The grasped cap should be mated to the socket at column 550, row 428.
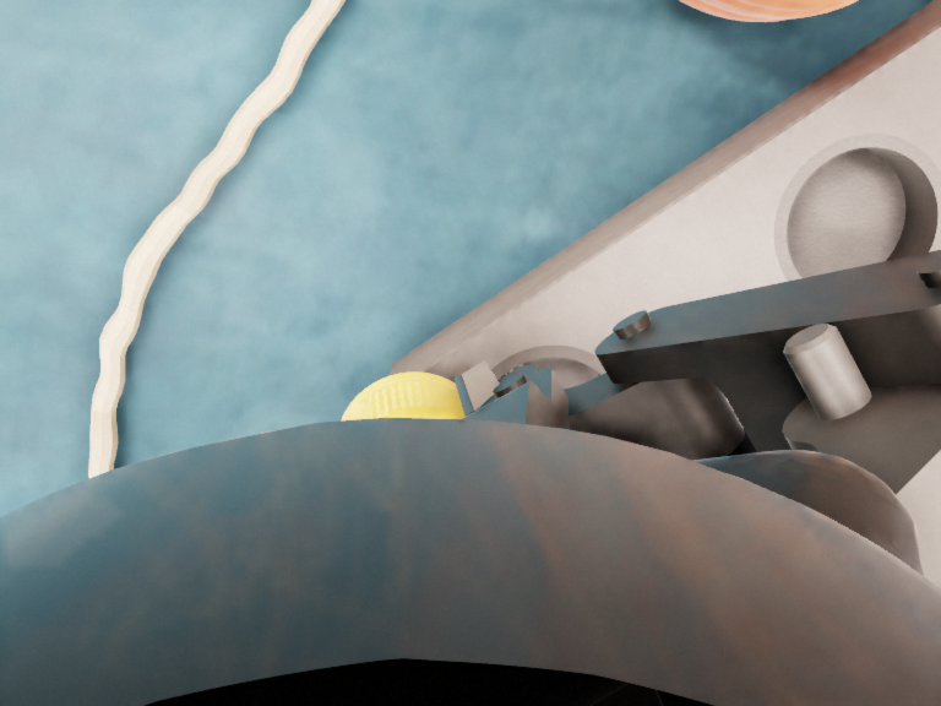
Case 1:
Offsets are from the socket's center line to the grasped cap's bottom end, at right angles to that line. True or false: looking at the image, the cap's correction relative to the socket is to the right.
True
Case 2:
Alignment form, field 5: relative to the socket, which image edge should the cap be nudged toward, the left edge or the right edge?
Right edge
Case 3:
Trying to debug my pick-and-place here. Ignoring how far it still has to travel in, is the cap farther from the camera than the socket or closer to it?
Closer
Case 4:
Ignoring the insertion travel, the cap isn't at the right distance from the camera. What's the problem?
It's too close to the camera.
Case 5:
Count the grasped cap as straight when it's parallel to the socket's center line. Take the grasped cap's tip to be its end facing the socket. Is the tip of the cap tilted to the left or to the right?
The tip is tilted to the left.
